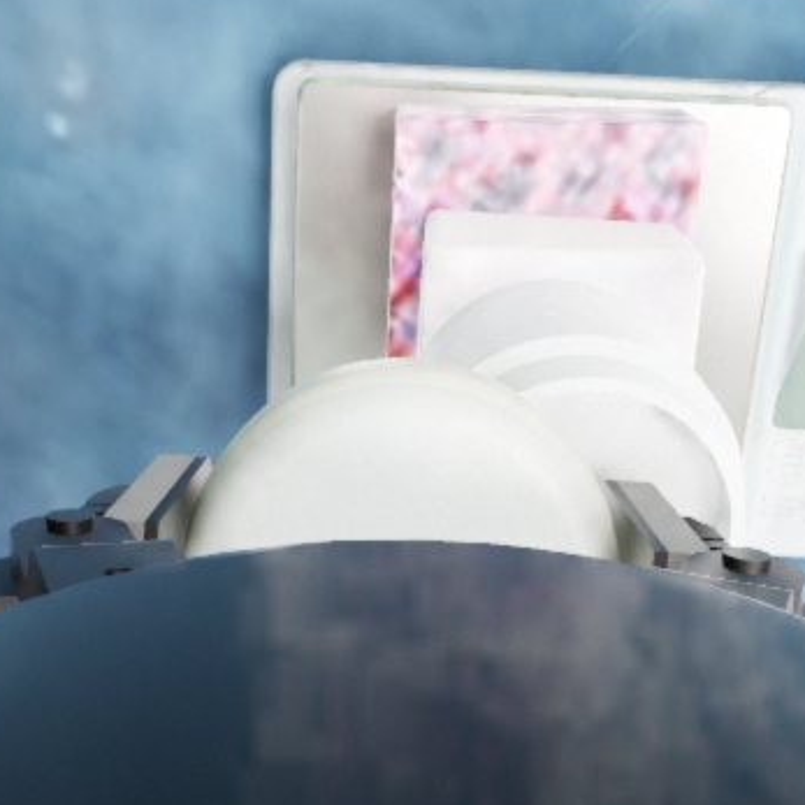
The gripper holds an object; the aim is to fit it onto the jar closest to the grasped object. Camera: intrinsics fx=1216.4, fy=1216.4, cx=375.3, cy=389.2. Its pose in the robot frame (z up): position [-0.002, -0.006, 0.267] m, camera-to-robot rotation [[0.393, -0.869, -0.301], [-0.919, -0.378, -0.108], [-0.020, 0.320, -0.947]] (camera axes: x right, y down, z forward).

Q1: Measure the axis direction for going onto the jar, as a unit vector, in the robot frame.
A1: [0.00, 0.00, -1.00]
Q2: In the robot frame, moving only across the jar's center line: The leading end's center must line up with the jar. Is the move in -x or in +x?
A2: +x
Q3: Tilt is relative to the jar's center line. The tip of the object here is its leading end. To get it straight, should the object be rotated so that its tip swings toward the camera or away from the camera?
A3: Toward the camera
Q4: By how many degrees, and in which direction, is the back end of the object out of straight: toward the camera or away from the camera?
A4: 9.5°, toward the camera
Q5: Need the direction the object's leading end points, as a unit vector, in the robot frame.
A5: [-0.15, -0.06, -0.99]
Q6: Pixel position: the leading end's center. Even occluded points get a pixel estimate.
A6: [400, 562]
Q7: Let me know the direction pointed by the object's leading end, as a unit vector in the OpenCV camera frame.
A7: [0.02, -0.16, 0.99]
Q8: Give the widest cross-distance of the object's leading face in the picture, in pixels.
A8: 414
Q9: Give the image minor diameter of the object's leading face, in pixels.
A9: 397
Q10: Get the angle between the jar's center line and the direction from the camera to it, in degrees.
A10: 26.5
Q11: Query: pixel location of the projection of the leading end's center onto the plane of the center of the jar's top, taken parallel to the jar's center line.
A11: [400, 543]
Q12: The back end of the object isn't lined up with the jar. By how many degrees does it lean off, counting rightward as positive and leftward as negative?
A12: +1.7°
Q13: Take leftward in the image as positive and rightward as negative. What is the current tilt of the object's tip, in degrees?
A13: 1.7°
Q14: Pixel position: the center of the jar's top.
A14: [583, 530]
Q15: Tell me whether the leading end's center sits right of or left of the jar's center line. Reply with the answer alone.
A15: left
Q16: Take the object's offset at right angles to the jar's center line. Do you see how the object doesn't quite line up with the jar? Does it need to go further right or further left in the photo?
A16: It needs to go further right.
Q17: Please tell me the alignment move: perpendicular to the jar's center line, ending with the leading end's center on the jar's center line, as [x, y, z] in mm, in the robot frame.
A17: [11.8, -22.1, 0.0]
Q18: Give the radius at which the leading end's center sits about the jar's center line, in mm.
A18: 25
